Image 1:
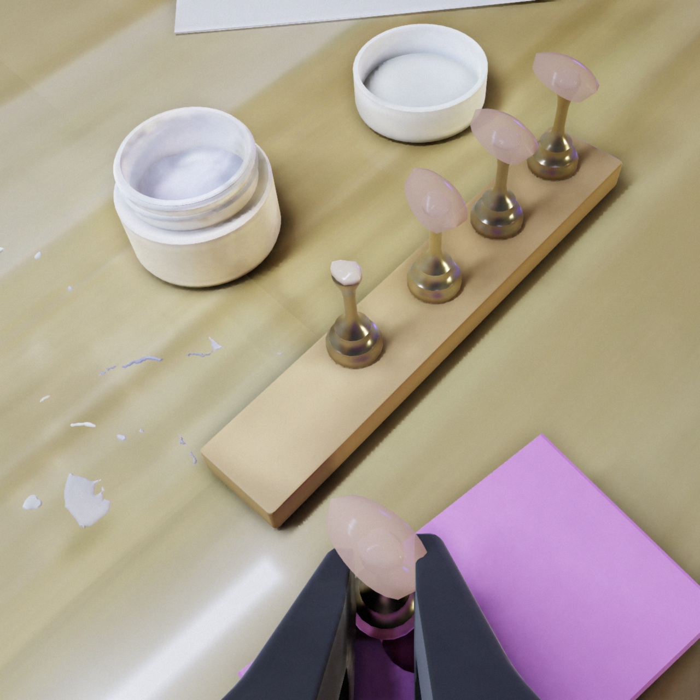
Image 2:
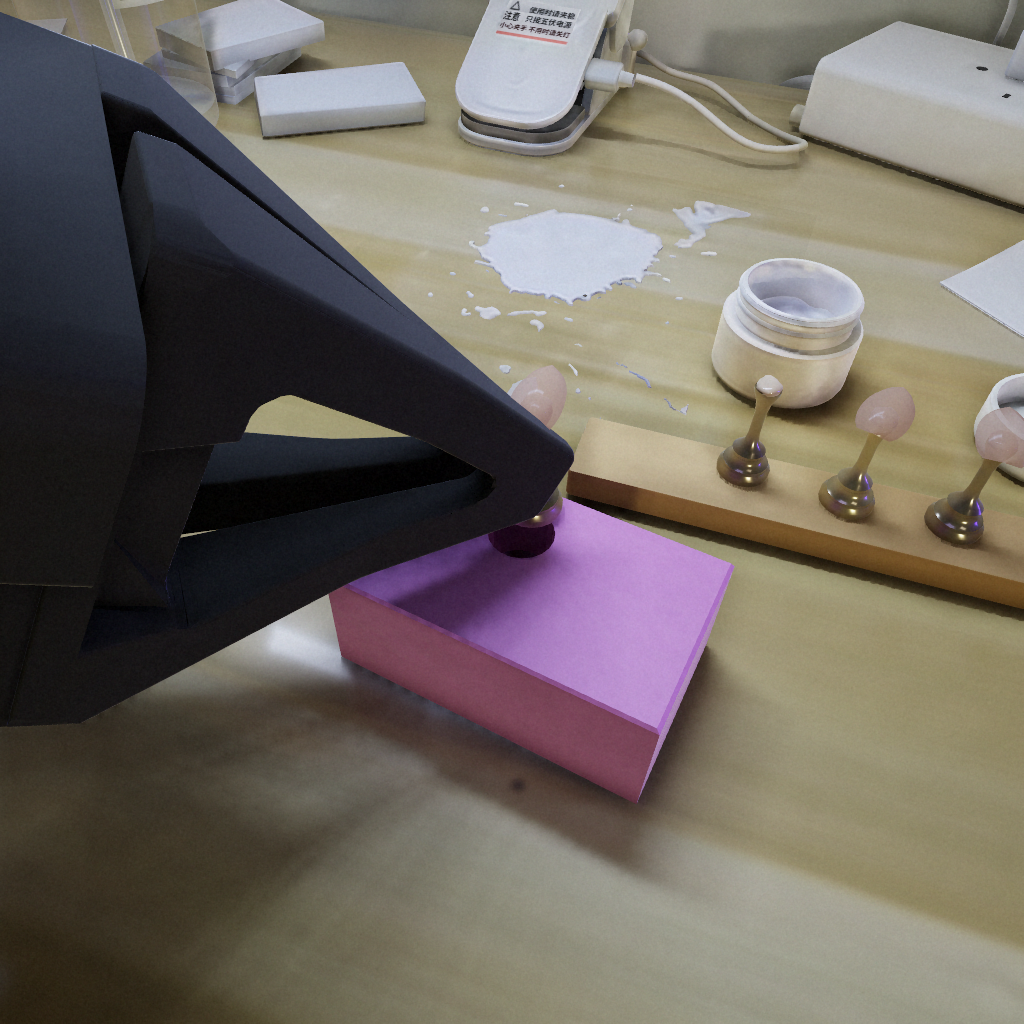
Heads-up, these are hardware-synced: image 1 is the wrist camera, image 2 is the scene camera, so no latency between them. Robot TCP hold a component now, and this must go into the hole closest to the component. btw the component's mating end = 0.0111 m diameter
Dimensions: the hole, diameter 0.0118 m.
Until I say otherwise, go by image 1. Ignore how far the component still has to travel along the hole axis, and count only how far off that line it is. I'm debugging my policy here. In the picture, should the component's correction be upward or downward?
Downward

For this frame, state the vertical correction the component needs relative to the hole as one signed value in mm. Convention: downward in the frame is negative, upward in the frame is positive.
-4.2 mm

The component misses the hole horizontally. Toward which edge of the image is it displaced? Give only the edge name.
left
